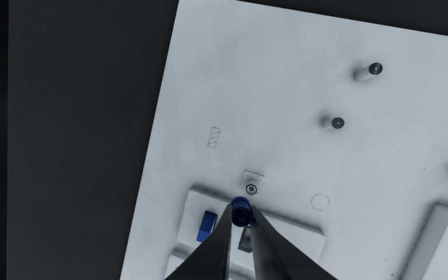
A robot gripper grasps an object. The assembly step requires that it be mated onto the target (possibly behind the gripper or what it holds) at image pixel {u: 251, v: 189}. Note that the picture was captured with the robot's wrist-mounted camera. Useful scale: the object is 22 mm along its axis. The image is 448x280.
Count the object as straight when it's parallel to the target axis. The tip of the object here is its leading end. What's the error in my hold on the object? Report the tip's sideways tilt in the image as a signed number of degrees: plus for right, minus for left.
-7°
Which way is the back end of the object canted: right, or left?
It's canted right.
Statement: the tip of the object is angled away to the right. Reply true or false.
false
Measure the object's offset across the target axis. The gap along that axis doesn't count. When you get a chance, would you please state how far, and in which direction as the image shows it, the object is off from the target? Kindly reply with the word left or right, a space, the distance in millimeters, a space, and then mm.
left 6.7 mm
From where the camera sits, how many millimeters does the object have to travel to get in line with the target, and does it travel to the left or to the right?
6.7 mm, to the right
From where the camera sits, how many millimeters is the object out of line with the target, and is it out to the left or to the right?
6.7 mm, to the left
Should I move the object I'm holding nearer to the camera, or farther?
I should move it nearer.
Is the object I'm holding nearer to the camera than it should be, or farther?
It's farther than it should be.
